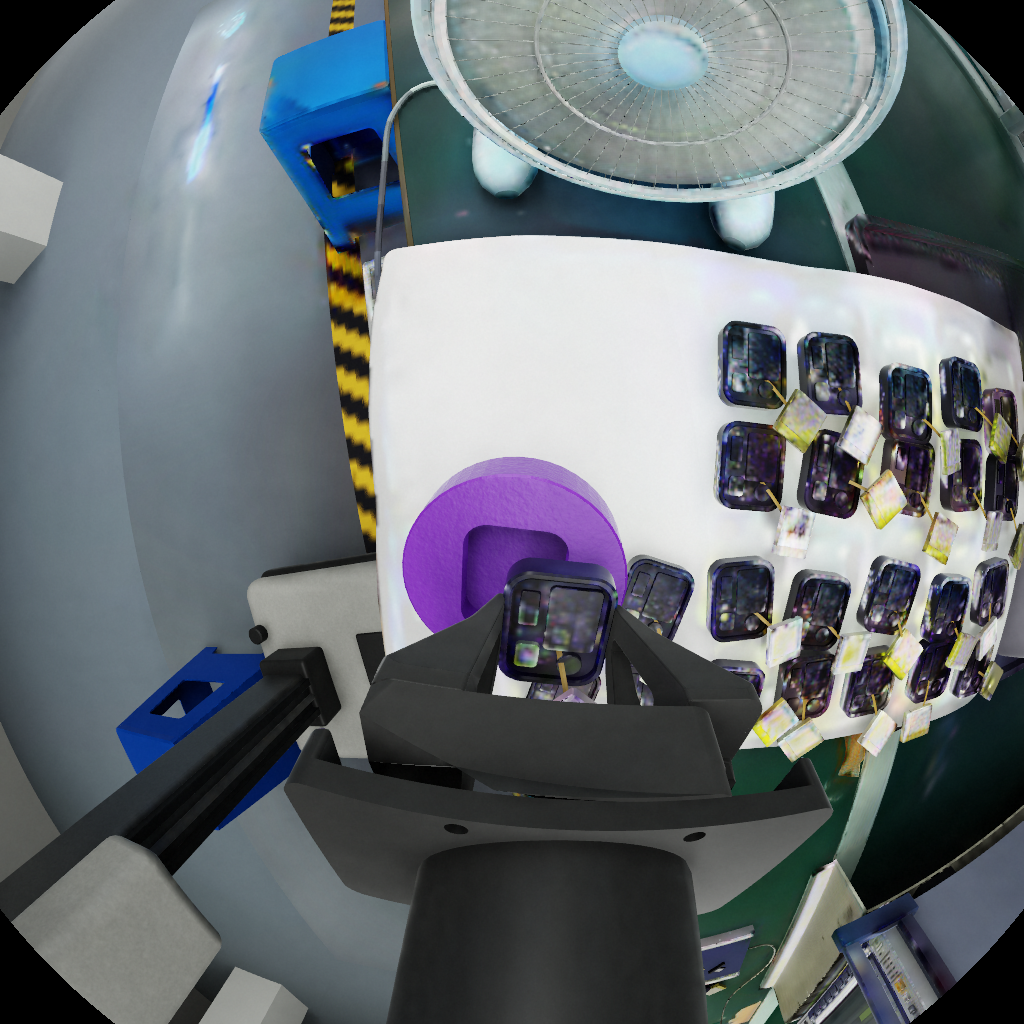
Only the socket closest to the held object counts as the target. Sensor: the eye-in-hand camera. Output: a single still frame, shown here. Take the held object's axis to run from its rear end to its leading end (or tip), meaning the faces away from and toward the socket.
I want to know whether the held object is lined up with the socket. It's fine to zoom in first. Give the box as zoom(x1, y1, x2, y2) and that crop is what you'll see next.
zoom(390, 370, 750, 730)
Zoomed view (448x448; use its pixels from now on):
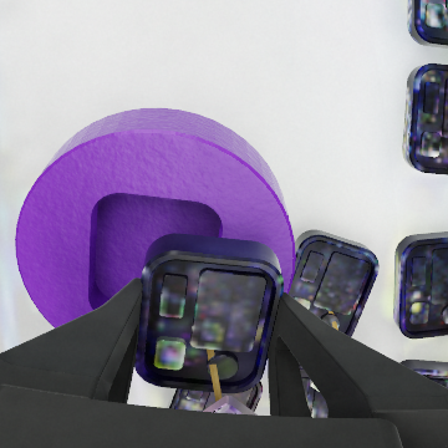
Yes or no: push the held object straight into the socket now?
No. Swing the held object's rear end 4 degrees away from the camera, pivoting on its leading end. Shift the held object 18.4 mm left and 1.5 mm towards the camera. Then guide it straight in.
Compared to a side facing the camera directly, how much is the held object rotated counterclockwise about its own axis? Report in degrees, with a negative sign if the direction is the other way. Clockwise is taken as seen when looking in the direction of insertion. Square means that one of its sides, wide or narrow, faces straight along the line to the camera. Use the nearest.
-8
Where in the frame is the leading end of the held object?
(205, 306)
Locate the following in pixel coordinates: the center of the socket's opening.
(152, 266)
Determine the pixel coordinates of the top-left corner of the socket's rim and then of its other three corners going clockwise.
(91, 189), (226, 204), (205, 333), (87, 318)
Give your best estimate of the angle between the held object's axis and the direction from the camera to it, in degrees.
33
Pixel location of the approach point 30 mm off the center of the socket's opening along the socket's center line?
(142, 321)
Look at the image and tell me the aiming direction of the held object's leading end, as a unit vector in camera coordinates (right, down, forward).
[0.08, -0.34, 0.94]
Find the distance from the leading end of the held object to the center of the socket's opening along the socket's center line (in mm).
17.4
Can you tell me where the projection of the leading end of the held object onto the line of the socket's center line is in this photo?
(146, 296)
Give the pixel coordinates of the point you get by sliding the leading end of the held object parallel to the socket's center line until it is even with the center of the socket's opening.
(206, 275)
